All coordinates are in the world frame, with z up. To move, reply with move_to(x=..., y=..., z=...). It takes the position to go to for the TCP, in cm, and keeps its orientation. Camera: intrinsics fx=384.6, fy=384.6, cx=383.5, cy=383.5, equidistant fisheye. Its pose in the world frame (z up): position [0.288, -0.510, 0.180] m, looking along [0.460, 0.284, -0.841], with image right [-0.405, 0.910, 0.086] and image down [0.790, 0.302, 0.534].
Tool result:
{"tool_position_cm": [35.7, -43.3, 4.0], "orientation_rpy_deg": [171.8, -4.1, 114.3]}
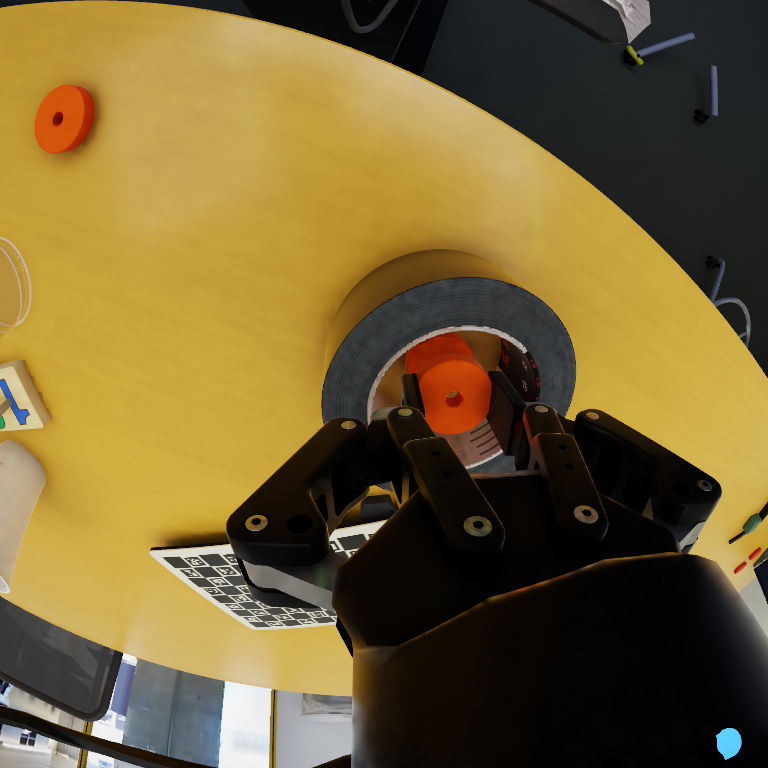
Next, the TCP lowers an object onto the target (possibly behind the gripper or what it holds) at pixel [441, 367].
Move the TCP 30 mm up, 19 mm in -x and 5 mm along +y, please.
move_to(x=33.8, y=-42.8, z=7.0)

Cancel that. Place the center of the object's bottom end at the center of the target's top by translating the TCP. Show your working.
Now at [35.7, -43.3, 4.0]
Move by [0.3, 0.4, -2.8]
x: 35.7 + 0.3 = 36.0
y: -43.3 + 0.4 = -42.9
z: 4.0 - 2.8 = 1.2
Final answer: move_to(x=36.0, y=-42.9, z=1.2)
